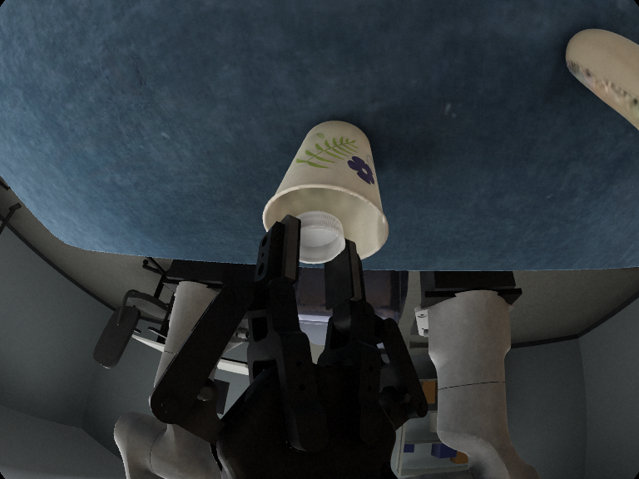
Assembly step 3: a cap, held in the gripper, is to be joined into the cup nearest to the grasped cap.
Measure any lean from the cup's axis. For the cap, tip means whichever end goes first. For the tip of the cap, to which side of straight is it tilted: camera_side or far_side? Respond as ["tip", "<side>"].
["tip", "far_side"]
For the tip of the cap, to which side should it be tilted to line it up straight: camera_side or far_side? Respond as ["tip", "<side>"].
["tip", "camera_side"]
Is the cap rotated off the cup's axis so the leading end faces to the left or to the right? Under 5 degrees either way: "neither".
left
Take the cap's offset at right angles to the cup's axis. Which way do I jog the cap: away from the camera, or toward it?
away
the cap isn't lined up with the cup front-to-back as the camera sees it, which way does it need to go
back, away from the camera
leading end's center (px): (314, 228)
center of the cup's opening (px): (324, 231)
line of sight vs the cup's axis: 53 degrees
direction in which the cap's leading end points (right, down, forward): [-0.06, -0.77, 0.64]
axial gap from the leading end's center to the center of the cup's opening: 3.0 mm
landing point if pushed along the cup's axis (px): (315, 224)
